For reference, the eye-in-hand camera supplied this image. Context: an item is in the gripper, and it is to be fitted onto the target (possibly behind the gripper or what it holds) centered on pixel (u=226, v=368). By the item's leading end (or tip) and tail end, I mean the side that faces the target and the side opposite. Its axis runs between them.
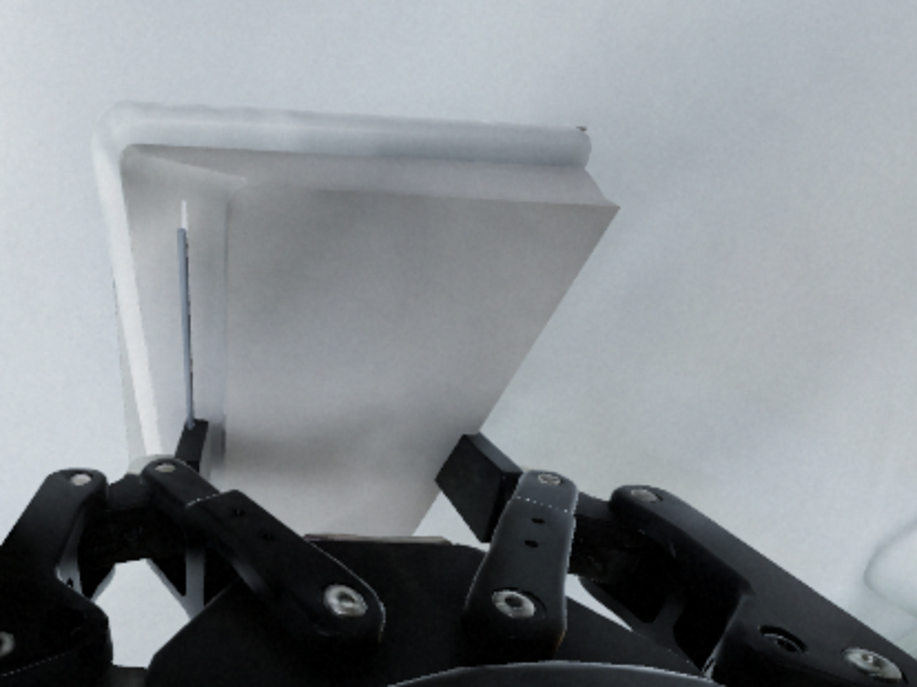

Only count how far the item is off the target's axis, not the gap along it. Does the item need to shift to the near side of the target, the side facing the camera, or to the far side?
far

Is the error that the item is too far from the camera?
No

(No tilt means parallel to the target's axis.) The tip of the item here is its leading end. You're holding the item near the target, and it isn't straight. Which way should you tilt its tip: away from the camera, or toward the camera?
away

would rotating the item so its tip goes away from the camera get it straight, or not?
yes

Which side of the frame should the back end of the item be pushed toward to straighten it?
Right

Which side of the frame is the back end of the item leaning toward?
Left

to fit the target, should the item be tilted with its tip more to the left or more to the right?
left

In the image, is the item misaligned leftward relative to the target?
No

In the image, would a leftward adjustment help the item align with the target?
Yes

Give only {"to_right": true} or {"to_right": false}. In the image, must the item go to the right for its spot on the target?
{"to_right": false}
